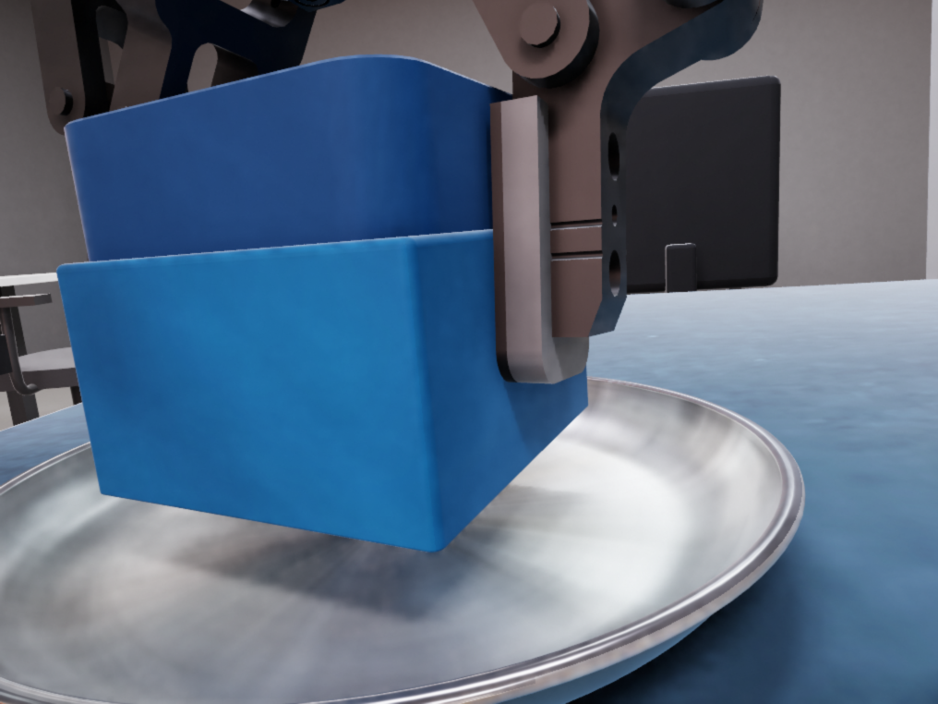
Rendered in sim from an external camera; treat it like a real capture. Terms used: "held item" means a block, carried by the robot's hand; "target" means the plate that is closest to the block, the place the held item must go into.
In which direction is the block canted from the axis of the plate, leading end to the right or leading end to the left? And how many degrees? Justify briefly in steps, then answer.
Leading end at x=372, y=444
50 mm back along its center line: x=339, y=155
If it were straight, that would be at x=342, y=155
The difference has a component of 3.8 px to the left
At about 6.16 px/mm, that's 3.8 / 6.16 = 0.6 mm
Its back end leans asin(0.6 / 50) = 1° that way, so its leading end points to the right
=> right, 1°
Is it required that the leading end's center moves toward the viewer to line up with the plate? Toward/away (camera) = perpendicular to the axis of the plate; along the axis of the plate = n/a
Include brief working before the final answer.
Leading end at x=372, y=444, plate at x=387, y=450
Gap along the axis ≈ 3.2 mm
Pushed straight in, it lands at x=373, y=461
Its miss has a component of 9.4 px toward the viewer
Scale that way ≈ 1.77 px/mm
Offset = 9.4 / 1.77 = 5.3 mm
=> no
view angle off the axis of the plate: 72°
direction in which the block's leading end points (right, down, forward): [0.08, 0.98, 0.18]
